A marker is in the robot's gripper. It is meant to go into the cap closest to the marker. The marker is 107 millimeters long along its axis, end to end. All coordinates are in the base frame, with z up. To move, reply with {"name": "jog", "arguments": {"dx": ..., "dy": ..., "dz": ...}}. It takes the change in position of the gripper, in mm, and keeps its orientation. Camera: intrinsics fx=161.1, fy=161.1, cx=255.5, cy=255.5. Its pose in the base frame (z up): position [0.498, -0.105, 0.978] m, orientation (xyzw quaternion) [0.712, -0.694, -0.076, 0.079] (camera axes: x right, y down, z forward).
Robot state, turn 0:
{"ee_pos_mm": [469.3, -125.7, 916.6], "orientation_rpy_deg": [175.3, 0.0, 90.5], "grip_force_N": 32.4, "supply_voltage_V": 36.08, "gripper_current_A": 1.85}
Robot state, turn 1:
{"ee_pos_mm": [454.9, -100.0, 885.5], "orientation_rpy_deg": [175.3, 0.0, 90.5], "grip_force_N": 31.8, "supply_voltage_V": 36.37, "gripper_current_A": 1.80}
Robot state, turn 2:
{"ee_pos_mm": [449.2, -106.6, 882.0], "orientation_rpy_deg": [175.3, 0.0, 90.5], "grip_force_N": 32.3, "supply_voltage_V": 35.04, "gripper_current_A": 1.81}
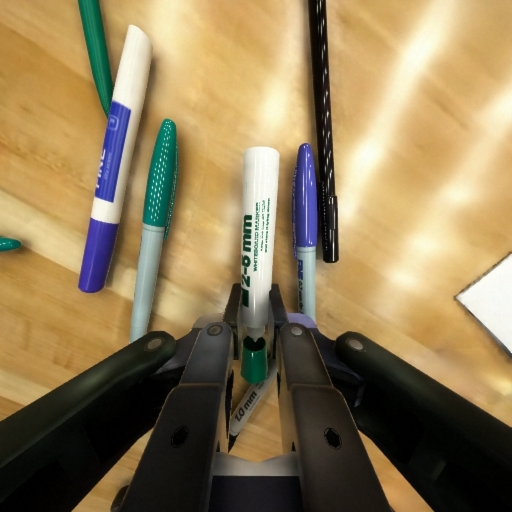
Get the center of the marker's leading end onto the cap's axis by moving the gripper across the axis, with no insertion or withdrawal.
{"name": "jog", "arguments": {"dx": 0.0, "dy": 0.4, "dz": -1.8}}
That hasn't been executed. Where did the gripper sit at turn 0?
[469.3, -125.7, 916.6]
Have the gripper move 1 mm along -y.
{"name": "jog", "arguments": {"dx": 0.0, "dy": -1.0, "dz": 0.0}}
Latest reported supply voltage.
35.04 V
